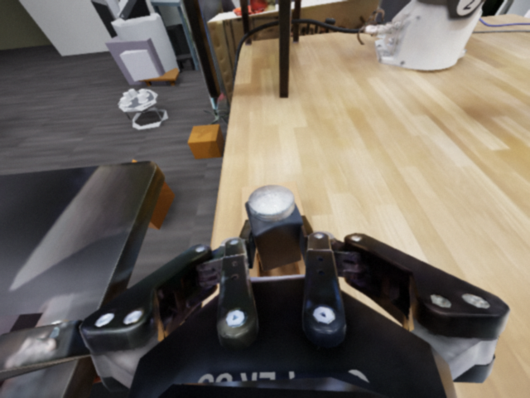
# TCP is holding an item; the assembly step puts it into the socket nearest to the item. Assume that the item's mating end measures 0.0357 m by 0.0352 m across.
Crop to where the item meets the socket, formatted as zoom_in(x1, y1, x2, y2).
zoom_in(180, 160, 360, 340)
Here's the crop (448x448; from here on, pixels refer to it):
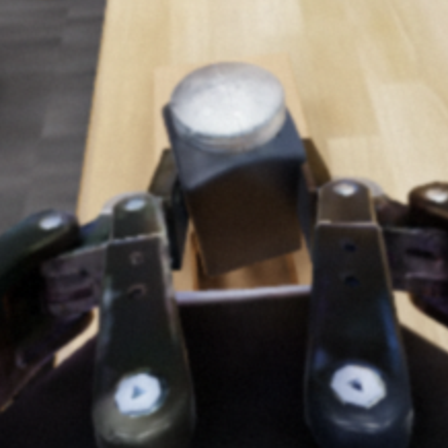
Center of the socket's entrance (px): (243, 274)
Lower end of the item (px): (240, 221)
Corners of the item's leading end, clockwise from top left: (183, 196), (269, 171), (305, 250), (207, 281)
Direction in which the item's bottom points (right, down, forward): [0.09, 0.71, 0.70]
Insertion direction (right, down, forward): [0.08, 0.59, 0.80]
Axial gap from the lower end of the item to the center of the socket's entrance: 0.0035 m
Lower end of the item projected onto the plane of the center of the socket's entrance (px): (240, 225)

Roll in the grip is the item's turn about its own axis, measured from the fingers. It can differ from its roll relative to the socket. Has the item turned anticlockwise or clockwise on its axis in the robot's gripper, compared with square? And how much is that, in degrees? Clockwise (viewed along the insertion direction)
15° anticlockwise

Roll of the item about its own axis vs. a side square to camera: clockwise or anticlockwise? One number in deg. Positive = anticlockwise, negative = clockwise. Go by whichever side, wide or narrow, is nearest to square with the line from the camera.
13

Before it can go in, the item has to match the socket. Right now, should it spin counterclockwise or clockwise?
clockwise

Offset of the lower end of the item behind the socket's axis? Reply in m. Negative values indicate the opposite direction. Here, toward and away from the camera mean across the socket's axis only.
0.0179

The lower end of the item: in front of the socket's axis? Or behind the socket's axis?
Behind

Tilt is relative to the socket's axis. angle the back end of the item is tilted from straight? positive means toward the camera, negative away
-9°

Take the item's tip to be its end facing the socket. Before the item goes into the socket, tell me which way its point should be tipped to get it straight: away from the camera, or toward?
Away
